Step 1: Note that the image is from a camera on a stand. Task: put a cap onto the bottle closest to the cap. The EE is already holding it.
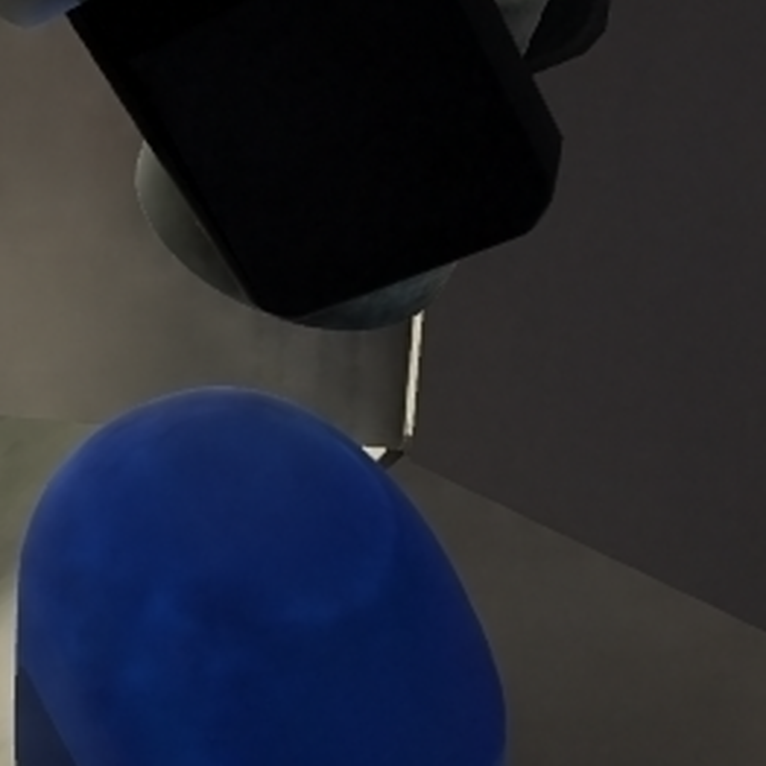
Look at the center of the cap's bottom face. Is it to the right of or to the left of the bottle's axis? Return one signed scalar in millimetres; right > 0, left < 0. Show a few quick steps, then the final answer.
Bottom at [292, 218], bottle at [235, 457]
Gap along the axis ≈ 27.0 mm
Pushed straight on, it lands at [288, 475]
Its miss has a component of 53.0 px right
Scale that way ≈ 11.19 px/mm
Offset = 53.0 / 11.19 = 4.7 mm
So: 4.7
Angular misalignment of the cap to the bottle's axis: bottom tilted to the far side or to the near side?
far side
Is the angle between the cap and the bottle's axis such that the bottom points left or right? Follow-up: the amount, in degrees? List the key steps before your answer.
Bottom at [292, 218]
10 mm back along its center line: [339, 111]
If it were straight, that would be at [294, 101]
The difference has a component of 44.7 px right
At about 13.83 px/mm, that's 44.7 / 13.83 = 3.2 mm
Its top leans asin(3.2 / 10) = 19° that way, so its bottom points left
So: left, 19°
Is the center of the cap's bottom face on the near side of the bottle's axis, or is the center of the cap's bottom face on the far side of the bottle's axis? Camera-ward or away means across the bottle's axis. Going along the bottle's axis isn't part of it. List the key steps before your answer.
Bottom at [292, 218], bottle at [235, 457]
Gap along the axis ≈ 27.0 mm
Pushed straight on, it lands at [288, 475]
Its miss has a component of 18.8 px to the near side
Scale that way ≈ 7.55 px/mm
Offset = 18.8 / 7.55 = 2.5 mm
So: near side
